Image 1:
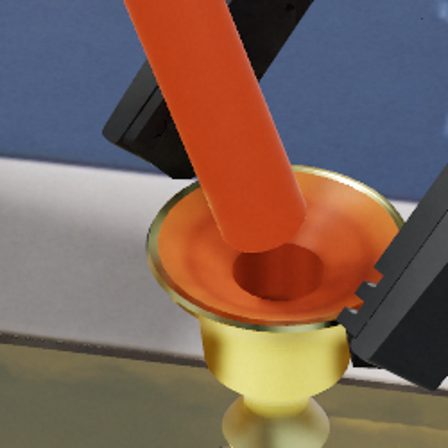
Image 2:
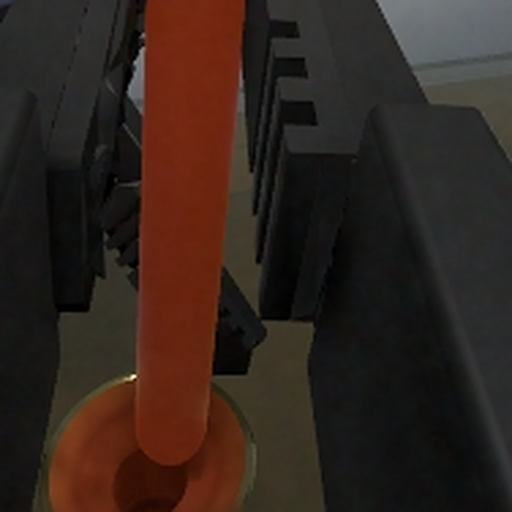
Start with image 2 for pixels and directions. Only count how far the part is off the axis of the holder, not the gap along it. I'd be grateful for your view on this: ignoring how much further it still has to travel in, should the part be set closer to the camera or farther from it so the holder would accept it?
farther
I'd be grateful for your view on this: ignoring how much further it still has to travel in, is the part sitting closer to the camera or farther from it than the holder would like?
closer
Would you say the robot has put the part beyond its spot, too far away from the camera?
No
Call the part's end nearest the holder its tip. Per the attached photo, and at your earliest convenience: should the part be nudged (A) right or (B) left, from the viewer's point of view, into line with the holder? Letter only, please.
B
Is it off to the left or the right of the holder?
right
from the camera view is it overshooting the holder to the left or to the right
to the right
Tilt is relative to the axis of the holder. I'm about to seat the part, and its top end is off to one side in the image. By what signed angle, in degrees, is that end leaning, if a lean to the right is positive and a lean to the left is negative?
3°
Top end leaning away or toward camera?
toward
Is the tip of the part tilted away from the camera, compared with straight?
Yes
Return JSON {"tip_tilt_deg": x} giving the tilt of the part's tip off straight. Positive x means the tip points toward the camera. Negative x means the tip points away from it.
{"tip_tilt_deg": -19}
